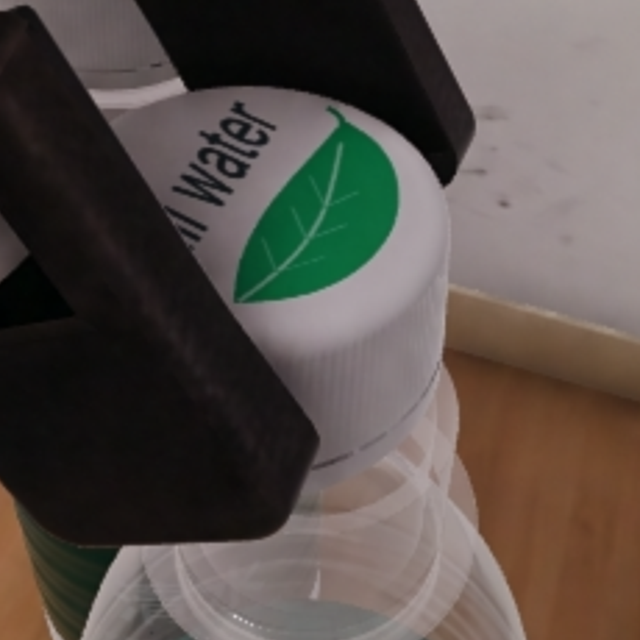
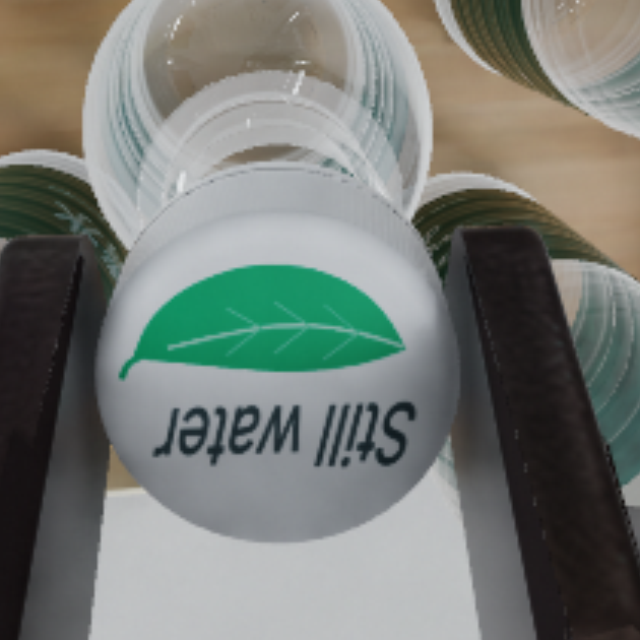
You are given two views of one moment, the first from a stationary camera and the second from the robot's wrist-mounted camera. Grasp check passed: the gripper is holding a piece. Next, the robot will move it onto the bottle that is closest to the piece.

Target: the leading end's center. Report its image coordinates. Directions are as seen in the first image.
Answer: x=248, y=343
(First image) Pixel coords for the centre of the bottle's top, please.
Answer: x=312, y=403
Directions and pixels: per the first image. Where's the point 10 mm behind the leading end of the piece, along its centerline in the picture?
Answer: x=247, y=256
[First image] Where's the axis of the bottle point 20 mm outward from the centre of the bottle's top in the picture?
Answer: x=316, y=243
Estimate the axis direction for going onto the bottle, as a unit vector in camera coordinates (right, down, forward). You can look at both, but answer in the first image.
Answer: [-0.03, 0.72, 0.69]
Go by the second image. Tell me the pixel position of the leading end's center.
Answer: x=279, y=319
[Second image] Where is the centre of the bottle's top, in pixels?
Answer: x=277, y=247
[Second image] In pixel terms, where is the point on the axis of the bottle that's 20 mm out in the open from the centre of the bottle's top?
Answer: x=289, y=316
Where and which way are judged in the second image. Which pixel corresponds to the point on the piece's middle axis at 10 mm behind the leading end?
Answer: x=278, y=361
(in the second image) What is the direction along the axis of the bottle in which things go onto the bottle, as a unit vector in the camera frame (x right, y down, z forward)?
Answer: [-0.06, -0.28, 0.96]
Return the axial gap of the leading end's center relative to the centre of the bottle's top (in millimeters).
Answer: 5.2
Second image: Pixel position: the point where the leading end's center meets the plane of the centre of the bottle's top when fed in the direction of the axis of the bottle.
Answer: x=277, y=301
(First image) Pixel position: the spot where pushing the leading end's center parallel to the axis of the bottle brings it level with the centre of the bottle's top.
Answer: x=249, y=380
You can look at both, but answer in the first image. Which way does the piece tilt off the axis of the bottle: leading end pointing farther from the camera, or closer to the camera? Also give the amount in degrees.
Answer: 4° closer
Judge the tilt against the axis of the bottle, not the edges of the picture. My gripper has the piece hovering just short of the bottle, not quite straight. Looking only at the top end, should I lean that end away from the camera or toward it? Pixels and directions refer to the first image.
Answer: Toward the camera.
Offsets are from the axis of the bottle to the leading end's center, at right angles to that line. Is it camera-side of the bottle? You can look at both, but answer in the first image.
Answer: No.
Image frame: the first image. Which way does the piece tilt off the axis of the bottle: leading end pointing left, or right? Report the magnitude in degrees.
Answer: 1° left
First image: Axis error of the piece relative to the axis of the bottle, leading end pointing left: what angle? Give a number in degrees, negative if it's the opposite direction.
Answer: 1
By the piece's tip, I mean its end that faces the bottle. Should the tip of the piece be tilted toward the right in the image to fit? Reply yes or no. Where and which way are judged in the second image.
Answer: no
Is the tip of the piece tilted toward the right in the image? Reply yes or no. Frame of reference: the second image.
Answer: yes
